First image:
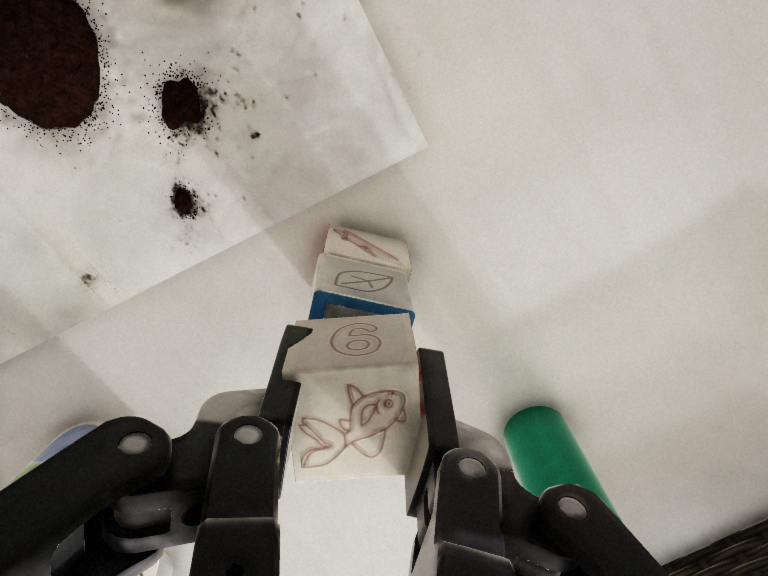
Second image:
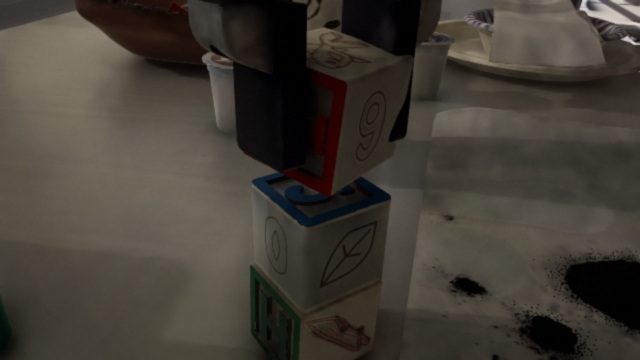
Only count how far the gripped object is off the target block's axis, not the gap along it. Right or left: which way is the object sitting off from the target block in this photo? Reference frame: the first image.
right
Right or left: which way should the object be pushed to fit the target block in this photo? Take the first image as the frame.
It should be pushed to the left.
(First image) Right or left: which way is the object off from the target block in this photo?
It's off to the right.
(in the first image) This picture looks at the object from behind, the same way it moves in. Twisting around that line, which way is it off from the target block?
Counterclockwise.
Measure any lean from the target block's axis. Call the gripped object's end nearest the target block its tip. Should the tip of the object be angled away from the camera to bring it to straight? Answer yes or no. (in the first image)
no
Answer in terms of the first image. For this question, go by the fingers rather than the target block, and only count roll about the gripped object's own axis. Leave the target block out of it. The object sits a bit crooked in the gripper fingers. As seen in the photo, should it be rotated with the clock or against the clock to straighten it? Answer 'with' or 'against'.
with
